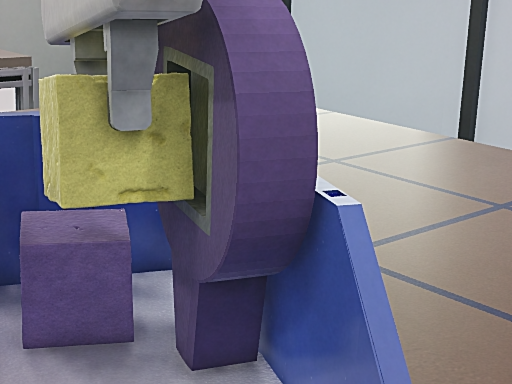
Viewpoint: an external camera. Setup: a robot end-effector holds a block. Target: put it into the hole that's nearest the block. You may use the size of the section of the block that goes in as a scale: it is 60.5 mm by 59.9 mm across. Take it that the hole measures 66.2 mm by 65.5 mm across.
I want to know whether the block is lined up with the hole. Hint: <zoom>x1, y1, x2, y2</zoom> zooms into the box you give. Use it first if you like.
<zoom>0, 30, 280, 310</zoom>
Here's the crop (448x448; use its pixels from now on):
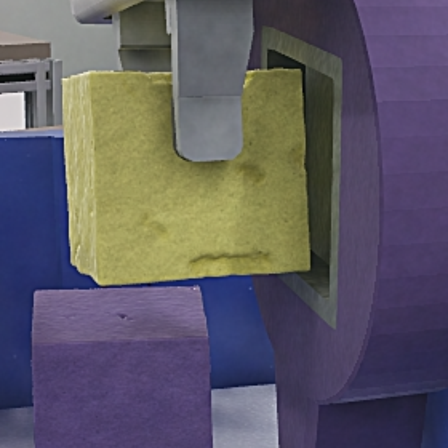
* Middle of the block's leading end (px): (280, 166)
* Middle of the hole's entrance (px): (297, 169)
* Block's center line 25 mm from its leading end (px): (201, 170)
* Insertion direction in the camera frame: [0.93, -0.07, 0.37]
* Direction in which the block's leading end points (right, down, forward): [0.93, -0.07, 0.36]
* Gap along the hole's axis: 1 mm
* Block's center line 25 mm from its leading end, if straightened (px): (201, 170)
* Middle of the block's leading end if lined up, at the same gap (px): (292, 169)
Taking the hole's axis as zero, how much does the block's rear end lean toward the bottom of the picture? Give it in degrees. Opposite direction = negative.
0
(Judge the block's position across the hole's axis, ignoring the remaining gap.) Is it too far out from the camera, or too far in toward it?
Too far out from the camera, 13 mm.
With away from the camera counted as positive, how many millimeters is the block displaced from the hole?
13 mm
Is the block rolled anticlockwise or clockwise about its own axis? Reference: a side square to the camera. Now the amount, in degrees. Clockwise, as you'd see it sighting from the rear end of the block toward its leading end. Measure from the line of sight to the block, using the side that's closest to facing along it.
Clockwise, 3°
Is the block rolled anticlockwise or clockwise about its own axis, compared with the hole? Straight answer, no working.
Anticlockwise
